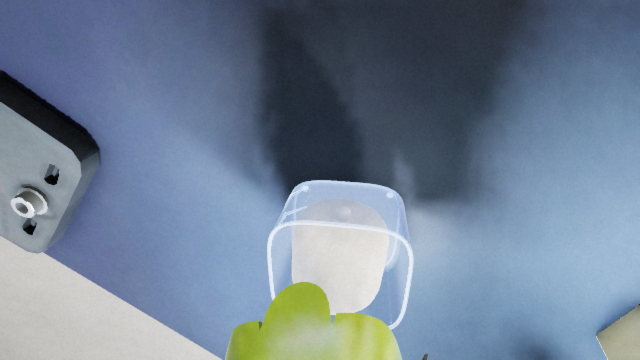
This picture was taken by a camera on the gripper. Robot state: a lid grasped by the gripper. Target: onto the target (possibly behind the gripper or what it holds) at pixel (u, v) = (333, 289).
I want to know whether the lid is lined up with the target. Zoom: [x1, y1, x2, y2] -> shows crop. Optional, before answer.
[270, 210, 420, 360]
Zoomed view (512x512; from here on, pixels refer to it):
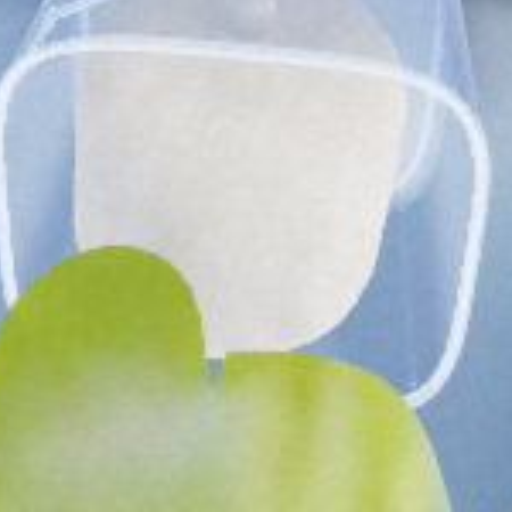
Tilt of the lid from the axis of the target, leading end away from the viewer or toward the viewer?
toward
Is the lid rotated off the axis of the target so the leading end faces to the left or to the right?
left
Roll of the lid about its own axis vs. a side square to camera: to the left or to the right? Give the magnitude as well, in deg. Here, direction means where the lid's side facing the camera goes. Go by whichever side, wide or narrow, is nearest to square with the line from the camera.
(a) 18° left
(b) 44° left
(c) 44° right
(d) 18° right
a
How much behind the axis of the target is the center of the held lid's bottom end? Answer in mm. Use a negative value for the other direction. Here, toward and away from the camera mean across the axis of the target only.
2
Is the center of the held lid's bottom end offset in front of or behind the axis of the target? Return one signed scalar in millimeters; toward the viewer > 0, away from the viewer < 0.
-2
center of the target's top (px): (216, 271)
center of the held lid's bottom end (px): (188, 410)
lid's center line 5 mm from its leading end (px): (184, 467)
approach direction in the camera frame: [0.15, -0.48, 0.86]
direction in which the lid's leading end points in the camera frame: [0.08, -0.61, 0.79]
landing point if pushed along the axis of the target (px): (207, 288)
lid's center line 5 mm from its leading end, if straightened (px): (180, 461)
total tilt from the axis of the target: 9°
